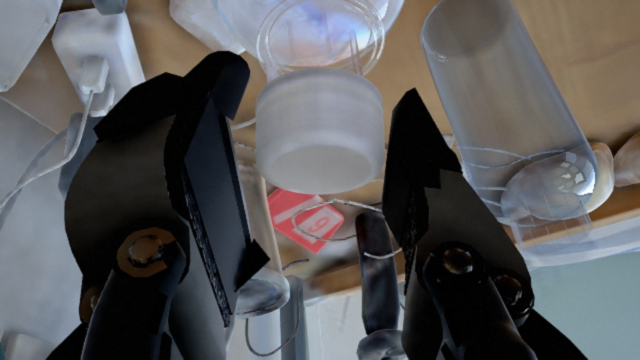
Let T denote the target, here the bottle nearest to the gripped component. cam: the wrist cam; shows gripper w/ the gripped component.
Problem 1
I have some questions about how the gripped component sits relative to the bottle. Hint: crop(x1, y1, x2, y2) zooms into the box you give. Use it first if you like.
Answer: crop(200, 0, 410, 210)
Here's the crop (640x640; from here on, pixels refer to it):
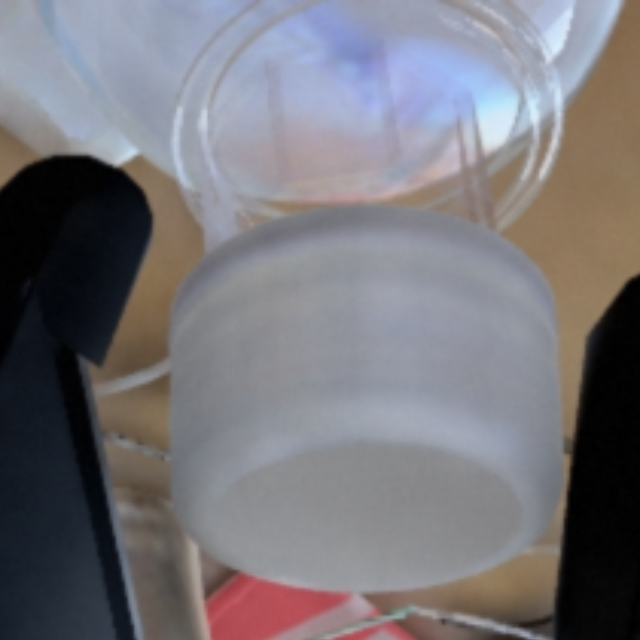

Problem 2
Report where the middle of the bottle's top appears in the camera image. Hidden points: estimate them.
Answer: [355, 270]

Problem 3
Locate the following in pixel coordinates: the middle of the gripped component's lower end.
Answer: [363, 321]

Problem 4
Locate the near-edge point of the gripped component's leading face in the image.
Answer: [345, 202]

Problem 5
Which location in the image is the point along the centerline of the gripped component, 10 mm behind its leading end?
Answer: [365, 433]

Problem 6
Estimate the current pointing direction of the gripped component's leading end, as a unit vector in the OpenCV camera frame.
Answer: [-0.02, -0.90, 0.44]

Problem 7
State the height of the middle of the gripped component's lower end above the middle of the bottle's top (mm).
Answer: 5.8 mm

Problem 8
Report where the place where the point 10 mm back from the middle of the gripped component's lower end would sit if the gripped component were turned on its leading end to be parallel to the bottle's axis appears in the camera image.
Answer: [375, 419]

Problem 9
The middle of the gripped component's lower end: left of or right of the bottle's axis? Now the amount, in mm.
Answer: right, 0.1 mm

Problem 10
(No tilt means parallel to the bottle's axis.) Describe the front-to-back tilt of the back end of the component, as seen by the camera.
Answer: Leaning away from the camera

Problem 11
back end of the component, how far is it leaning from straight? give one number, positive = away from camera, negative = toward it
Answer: +10°

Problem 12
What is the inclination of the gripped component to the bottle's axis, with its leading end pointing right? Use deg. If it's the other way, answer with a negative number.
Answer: 5
